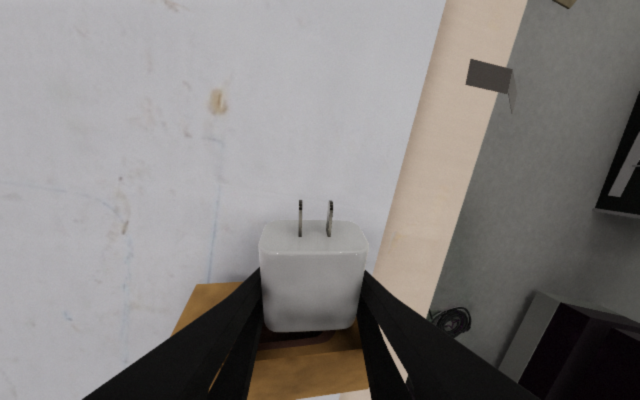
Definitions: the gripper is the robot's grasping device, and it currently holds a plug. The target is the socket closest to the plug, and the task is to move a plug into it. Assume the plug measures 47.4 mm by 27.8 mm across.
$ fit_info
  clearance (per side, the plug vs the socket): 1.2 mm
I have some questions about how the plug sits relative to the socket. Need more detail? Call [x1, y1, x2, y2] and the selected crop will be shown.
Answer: [160, 120, 440, 400]
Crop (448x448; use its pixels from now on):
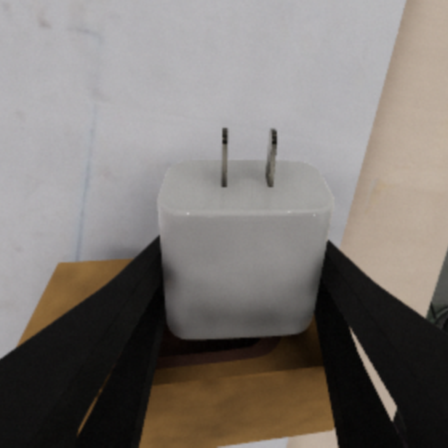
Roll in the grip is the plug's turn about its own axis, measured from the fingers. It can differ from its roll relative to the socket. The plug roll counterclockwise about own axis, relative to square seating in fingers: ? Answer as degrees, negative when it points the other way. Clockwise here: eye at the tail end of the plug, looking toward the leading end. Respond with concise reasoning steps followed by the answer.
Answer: Across its leading end, its midline runs from [171, 303] to [306, 298]
Square in the fingers, that would run from [171, 300] to [306, 301]
So it's rolled about 3° counterclockwise
=> 3
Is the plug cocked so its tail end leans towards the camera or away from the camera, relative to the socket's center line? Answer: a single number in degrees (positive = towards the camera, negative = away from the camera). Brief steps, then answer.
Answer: If it were straight, the plug would be seen about 32° from end-on
It's seen about 38° from end-on
Its tail end leans 38 - 32 = 6° away from the camera, so its leading end points towards the camera
=> -6
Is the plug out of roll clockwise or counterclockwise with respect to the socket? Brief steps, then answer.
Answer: Across its leading end, its midline runs from [171, 303] to [306, 298]
Matched to the socket, that would run from [170, 306] to [305, 296]
So it's rolled about 3° clockwise
=> clockwise
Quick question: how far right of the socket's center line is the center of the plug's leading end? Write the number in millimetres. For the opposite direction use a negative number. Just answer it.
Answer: 16.1
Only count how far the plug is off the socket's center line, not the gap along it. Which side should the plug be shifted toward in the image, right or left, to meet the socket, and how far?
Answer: Left, 16.1 mm
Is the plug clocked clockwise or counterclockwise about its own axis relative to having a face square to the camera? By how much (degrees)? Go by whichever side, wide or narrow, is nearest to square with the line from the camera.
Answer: counterclockwise, 5°
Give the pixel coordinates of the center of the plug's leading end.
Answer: [240, 301]
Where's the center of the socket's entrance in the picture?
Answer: [193, 306]
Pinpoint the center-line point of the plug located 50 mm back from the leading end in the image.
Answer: [247, 177]
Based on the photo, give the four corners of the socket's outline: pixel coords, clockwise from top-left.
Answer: [129, 273], [258, 264], [270, 345], [106, 362]
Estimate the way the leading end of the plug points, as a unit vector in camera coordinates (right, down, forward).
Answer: [-0.06, 0.92, 0.38]
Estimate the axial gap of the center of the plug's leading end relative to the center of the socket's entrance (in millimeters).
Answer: 4.2 mm
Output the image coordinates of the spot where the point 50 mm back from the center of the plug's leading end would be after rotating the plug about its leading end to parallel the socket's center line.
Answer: [248, 187]
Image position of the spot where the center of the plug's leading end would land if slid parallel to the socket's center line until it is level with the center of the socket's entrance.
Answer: [239, 308]
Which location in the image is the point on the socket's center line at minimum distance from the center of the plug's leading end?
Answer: [193, 299]
